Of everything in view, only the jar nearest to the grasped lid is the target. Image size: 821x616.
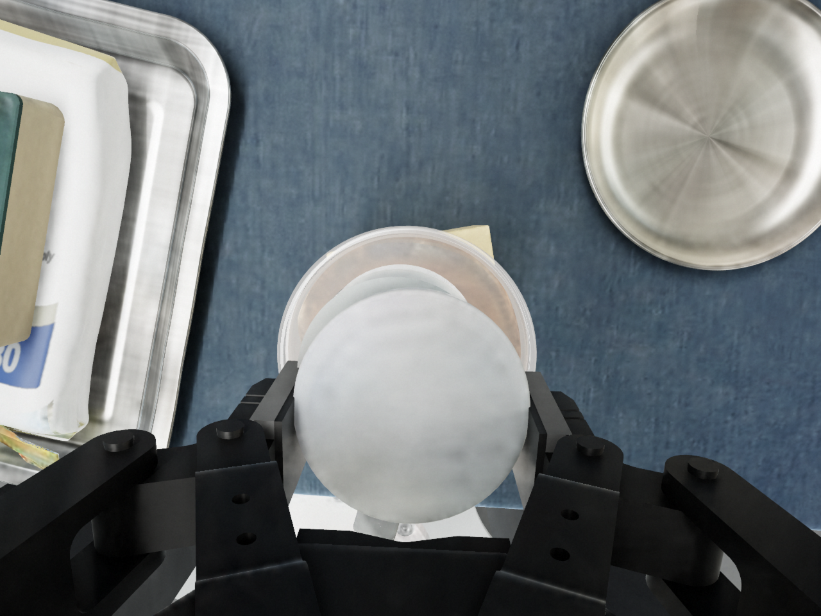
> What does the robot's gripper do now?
Tilt the grasped lid's back end 4° to the far side, pivoting on its leading end. Shift the grasped lid 0.47 cm left and 0.33 cm to the near side. Then push it straight on.
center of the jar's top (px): [394, 374]
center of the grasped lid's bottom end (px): [411, 398]
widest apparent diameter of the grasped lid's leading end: 222 px
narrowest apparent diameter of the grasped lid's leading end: 218 px
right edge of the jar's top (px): [493, 385]
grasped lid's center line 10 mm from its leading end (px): [411, 408]

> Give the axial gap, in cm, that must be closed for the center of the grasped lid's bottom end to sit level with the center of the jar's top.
Can't tell exactly from nearly end-on: roughly 0.00 to 1.20 cm. A side view would settle it.
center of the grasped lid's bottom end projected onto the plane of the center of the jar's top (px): [412, 390]
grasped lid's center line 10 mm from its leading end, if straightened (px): [410, 411]
